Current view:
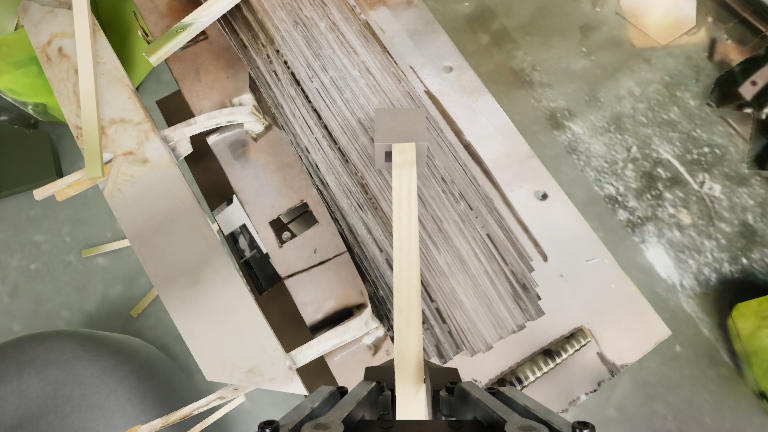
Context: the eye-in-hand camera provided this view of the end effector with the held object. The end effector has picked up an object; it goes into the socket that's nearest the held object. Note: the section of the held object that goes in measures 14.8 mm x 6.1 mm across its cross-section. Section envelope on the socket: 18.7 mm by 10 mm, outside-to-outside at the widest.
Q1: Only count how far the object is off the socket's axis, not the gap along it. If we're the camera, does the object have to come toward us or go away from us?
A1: away from us
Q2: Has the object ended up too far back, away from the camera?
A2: No
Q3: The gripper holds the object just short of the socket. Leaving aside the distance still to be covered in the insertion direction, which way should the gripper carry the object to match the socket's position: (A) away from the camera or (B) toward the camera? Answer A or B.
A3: A
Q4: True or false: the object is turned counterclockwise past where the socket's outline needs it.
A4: True
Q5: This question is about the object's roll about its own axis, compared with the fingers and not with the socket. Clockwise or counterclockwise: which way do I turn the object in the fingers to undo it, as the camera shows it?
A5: clockwise
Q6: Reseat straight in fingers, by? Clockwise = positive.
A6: +7.2°
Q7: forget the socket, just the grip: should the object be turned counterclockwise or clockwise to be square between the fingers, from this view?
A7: clockwise
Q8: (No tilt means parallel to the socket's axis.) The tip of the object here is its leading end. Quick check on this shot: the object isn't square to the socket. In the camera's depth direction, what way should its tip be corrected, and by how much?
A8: Away from the camera, 12.5°
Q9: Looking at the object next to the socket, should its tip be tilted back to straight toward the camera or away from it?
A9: Its tip should be tilted back away from the camera.
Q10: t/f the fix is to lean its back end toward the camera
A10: true
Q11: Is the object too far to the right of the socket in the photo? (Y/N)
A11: Y
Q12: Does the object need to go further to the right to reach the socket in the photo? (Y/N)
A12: N
